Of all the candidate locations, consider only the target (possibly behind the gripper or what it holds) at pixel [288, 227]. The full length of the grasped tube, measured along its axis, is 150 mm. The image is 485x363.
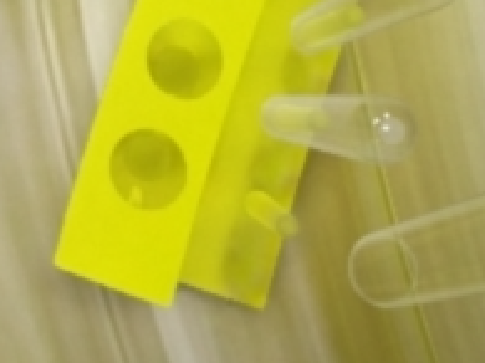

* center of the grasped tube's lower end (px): (383, 269)
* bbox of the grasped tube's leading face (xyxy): [347, 231, 419, 307]
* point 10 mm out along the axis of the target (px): (294, 232)

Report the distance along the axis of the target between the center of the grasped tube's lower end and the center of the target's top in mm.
Can't tell exactly when looking along the axis: about 63 to 91 mm. A look from the side would settle it.
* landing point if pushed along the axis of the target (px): (303, 222)
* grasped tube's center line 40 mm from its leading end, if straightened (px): (453, 308)

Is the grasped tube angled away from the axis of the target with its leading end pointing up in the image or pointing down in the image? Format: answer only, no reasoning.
down

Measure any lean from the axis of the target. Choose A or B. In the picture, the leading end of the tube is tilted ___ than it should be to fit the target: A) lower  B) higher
A

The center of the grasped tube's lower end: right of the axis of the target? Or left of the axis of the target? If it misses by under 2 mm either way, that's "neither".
right

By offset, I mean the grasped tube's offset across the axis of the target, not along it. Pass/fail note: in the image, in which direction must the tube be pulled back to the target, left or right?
Left

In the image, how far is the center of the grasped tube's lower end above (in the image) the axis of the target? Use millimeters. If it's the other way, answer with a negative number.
1.7

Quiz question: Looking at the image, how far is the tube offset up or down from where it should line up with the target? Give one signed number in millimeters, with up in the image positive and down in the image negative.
+1.7 mm

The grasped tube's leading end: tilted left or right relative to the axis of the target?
left
